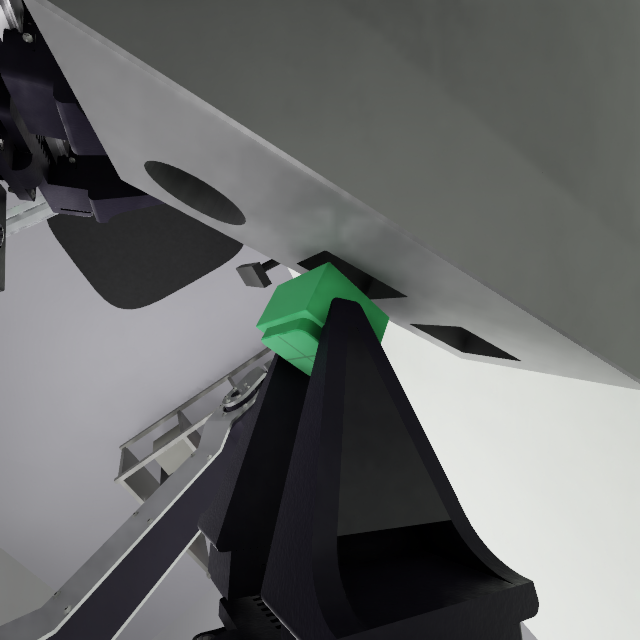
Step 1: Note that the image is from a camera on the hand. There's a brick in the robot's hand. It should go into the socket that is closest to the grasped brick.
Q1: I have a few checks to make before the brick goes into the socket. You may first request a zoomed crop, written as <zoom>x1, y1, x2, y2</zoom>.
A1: <zoom>200, 160, 430, 390</zoom>
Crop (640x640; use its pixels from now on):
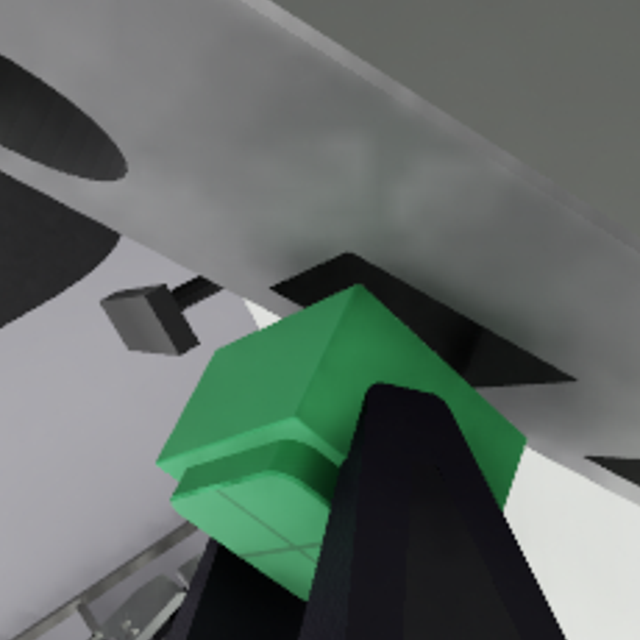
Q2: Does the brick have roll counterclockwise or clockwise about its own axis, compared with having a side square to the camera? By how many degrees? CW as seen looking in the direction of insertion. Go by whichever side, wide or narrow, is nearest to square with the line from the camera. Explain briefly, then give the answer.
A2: Across its leading end, its midline runs from [279, 319] to [443, 459]
Square to the camera, that would run from [256, 345] to [474, 441]
So it's rolled about 30° clockwise
Answer: Clockwise, 30 deg
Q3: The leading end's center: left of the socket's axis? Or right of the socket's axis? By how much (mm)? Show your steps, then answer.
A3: Leading end at [365, 393], socket at [411, 331]
Gap along the axis ≈ 10.4 mm
Pushed straight in, it lands at [396, 323]
Its miss has a component of 16.9 px left
Scale that way ≈ 7.45 px/mm
Offset = 16.9 / 7.45 = 2.3 mm
Answer: Left, 2.3 mm
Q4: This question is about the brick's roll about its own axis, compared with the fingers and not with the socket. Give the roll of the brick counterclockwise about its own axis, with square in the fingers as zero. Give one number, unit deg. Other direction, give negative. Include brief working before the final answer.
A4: Across its leading end, its midline runs from [279, 319] to [443, 459]
Square in the fingers, that would run from [268, 326] to [456, 455]
So it's rolled about 10° clockwise
Answer: -10
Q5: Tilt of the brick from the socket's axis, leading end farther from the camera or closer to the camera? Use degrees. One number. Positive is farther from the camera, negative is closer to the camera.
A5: 21
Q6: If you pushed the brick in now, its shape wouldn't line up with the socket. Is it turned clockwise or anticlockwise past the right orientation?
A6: It's turned clockwise past it.
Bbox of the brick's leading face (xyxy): [213, 282, 530, 476]
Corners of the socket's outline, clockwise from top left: [267, 288], [349, 250], [580, 381], [456, 389]
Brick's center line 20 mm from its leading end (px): [309, 520]
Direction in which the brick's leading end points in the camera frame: [0.36, -0.81, 0.47]
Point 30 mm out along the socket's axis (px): [322, 536]
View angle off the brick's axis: 59 deg
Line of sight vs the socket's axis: 75 deg
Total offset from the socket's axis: 2.4 mm
